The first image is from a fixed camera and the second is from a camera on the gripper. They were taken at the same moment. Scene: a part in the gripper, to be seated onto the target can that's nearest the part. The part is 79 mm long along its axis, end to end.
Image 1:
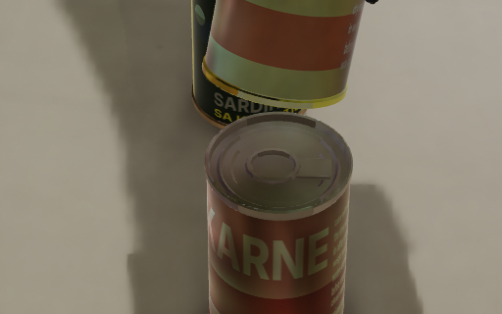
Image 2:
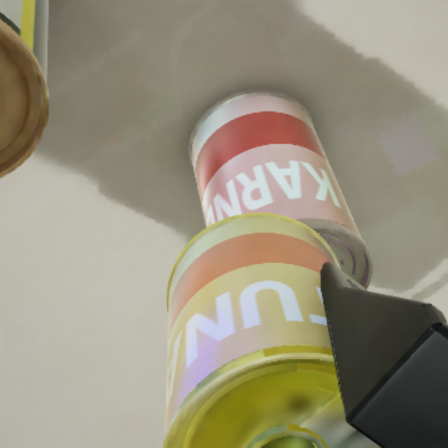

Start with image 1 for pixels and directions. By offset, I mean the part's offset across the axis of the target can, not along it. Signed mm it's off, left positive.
2.1 mm

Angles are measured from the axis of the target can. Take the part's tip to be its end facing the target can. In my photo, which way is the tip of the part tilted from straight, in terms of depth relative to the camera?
Toward the camera

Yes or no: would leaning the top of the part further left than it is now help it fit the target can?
yes

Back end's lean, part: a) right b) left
a

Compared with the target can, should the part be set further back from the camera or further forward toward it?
Further forward
